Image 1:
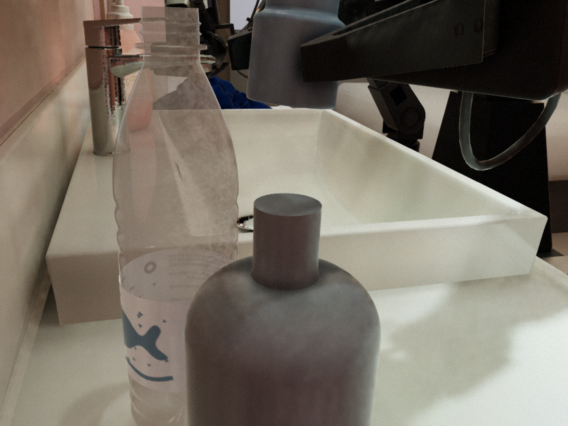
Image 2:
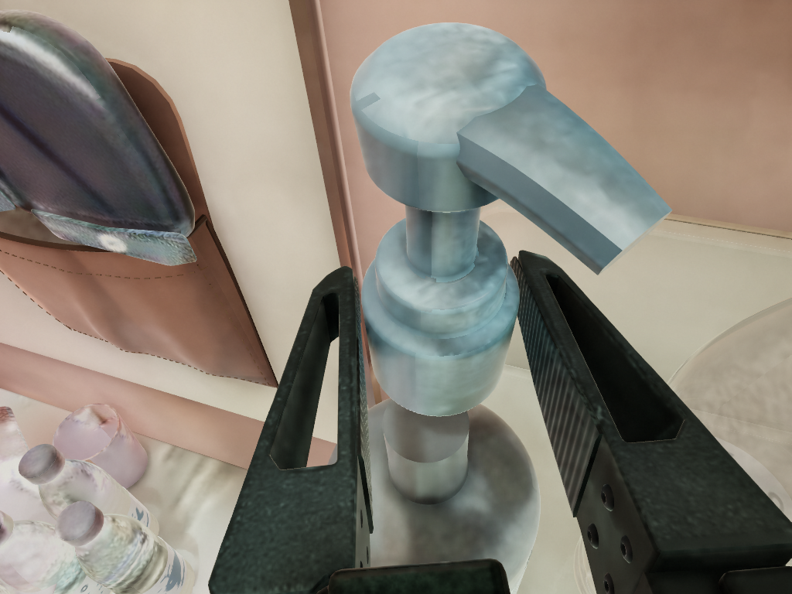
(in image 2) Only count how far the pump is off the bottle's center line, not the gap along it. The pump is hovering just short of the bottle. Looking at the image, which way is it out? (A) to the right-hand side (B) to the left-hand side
A
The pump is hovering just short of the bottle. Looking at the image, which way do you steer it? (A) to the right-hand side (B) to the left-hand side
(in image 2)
B
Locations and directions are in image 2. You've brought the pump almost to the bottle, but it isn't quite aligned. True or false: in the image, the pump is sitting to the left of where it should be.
False
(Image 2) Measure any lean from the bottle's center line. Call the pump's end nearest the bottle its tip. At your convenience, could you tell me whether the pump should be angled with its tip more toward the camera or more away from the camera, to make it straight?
Toward
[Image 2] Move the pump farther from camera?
Yes
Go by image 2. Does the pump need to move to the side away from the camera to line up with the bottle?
Yes
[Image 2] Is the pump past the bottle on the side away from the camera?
No
